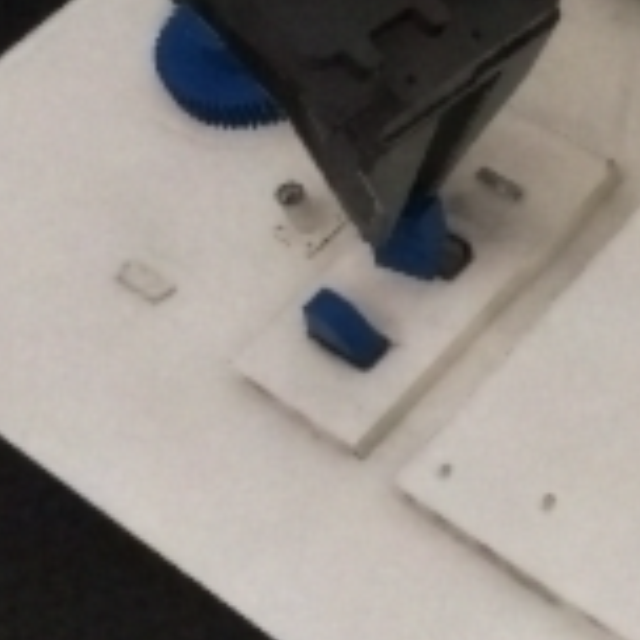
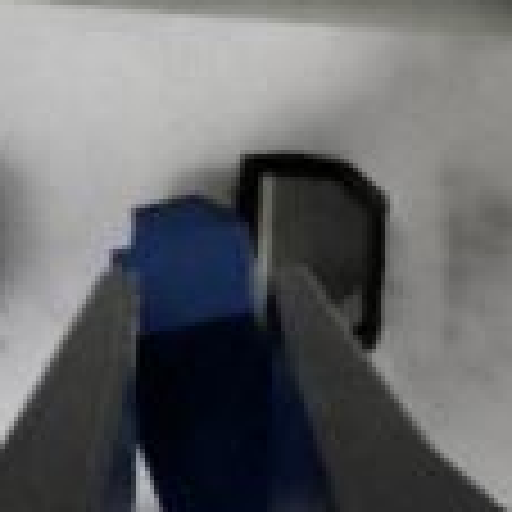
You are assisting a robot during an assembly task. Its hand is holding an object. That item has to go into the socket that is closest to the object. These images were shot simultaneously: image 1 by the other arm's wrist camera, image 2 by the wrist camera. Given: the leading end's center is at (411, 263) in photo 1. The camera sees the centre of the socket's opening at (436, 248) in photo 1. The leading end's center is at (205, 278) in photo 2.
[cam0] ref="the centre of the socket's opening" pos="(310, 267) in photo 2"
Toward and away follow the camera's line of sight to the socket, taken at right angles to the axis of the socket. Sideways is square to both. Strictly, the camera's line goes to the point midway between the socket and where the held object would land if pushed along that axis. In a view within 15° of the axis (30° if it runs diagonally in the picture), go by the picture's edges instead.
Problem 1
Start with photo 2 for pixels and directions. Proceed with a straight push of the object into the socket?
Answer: No. Swing the object's rear end 11° to the left and 3° further from the camera, pivoting on its leading end. Roll it 16° clockwise, as seen from its rear end. Move the object 9 mm to the right and 2 mm nearer to the camera. Then guide it straight in.
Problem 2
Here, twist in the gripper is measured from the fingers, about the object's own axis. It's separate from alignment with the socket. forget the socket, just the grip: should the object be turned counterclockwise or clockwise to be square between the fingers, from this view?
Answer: clockwise
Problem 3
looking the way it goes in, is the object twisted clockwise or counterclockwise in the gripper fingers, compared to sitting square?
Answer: counterclockwise
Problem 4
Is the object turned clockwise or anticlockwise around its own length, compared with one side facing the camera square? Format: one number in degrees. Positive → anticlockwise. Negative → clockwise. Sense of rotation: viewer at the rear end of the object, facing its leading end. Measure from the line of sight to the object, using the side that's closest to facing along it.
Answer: 12
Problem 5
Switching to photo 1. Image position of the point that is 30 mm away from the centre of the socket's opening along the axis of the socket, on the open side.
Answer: (403, 183)
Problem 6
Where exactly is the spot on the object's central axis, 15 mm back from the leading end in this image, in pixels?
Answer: (402, 224)
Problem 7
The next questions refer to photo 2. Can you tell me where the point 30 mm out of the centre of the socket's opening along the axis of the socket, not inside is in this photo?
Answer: (260, 455)
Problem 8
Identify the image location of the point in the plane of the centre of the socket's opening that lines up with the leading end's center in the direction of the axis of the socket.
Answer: (213, 259)
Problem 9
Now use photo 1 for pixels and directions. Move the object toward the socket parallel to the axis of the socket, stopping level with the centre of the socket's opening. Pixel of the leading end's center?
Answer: (415, 270)
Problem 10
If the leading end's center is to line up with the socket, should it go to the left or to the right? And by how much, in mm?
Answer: right, 8 mm
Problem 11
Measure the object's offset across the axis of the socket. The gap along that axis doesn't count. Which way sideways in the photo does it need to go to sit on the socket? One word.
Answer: right
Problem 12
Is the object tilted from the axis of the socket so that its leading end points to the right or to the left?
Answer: left
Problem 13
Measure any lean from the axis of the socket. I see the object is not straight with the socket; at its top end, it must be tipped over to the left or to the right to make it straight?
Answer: It must be tipped to the left.
